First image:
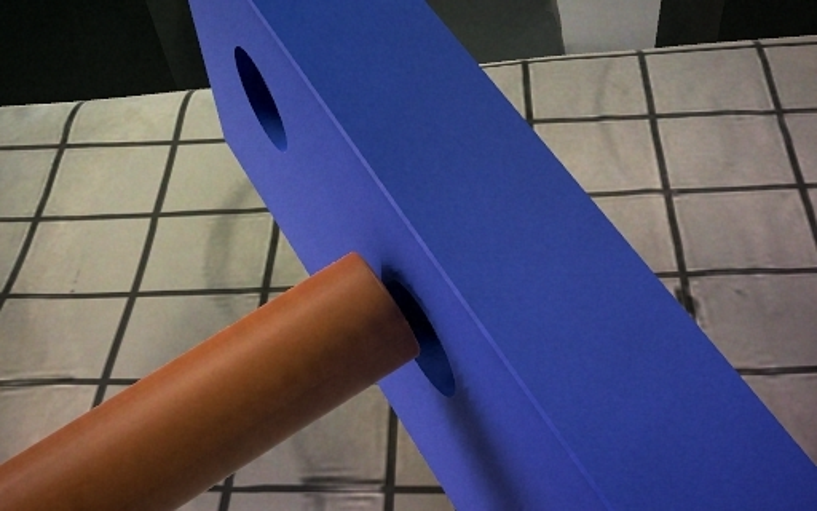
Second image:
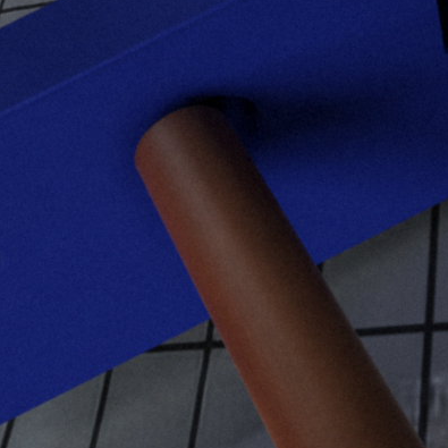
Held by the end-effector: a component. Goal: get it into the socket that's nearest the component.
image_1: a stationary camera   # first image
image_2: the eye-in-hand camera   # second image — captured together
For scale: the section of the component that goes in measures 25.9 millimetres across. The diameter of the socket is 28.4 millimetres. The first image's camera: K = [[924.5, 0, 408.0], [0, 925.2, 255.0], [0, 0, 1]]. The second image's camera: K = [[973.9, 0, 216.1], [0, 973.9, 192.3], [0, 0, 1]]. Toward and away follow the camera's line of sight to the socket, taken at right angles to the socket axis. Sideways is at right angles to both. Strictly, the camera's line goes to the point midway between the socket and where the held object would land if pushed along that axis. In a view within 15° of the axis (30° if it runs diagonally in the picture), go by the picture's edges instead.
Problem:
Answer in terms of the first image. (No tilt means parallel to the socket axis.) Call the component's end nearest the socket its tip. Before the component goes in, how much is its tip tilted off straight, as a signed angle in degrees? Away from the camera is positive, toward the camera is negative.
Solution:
-7°
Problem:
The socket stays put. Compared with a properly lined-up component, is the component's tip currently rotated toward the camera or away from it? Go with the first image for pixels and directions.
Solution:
The tip is rotated 7° toward the camera.
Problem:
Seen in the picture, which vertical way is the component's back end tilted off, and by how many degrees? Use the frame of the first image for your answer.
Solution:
Down, 4°
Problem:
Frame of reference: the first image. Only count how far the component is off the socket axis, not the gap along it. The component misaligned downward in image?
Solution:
No
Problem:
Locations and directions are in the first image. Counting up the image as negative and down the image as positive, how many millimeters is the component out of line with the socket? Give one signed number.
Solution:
-10.0 mm
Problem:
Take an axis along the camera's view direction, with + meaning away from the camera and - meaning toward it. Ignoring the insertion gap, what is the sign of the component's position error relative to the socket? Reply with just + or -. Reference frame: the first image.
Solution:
-
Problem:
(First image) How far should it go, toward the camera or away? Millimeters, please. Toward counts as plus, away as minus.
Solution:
-3.5 mm
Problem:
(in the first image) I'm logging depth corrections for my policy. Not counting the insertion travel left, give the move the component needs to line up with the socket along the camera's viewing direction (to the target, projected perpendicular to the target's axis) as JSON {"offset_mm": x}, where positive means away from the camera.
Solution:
{"offset_mm": 3.5}
